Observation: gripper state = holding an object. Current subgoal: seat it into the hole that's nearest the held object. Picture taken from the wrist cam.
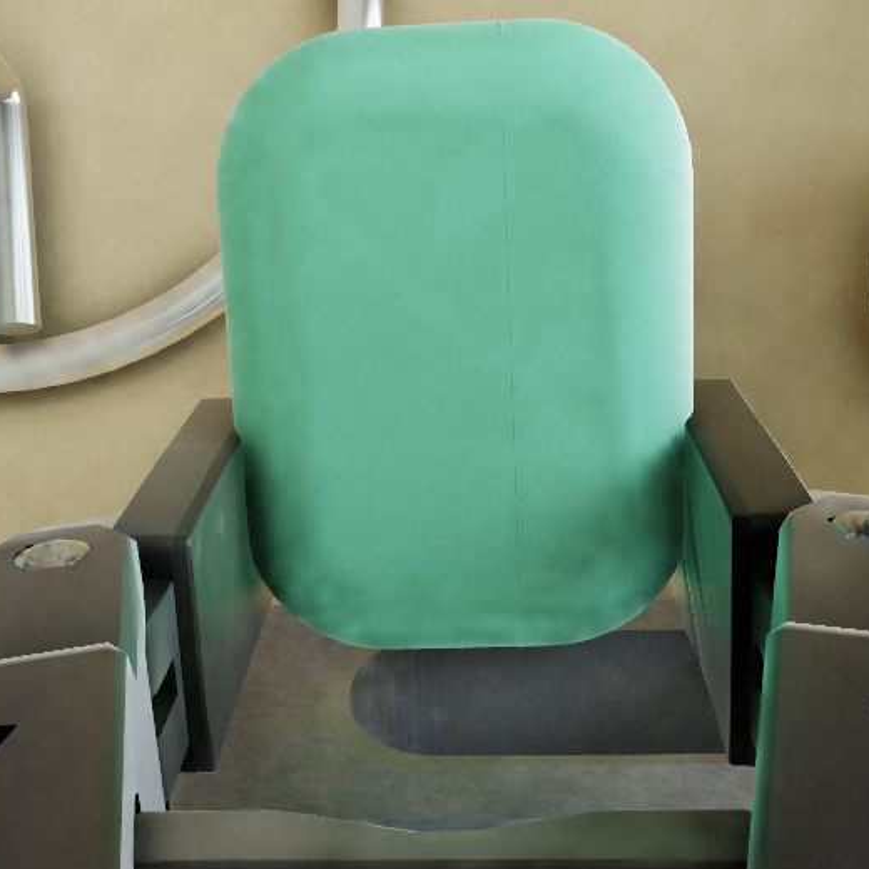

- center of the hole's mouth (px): [569, 687]
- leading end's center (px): [470, 638]
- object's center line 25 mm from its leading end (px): [461, 399]
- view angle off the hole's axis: 58 deg
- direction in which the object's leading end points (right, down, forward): [0.04, 0.98, 0.19]
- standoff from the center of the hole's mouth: 9 mm
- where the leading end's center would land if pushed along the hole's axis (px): [473, 716]

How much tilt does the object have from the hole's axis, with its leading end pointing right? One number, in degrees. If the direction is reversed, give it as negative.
1

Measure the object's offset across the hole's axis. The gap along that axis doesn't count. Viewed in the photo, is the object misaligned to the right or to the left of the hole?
Left

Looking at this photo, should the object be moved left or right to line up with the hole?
It should be moved right.

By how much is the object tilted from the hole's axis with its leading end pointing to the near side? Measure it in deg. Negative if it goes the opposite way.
6

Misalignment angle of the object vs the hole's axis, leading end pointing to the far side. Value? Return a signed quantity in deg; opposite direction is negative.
-6

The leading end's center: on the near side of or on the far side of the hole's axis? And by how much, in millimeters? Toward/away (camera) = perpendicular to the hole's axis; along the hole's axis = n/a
6 mm to the near side

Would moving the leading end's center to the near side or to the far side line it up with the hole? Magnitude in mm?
6 mm to the far side
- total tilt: 6 deg
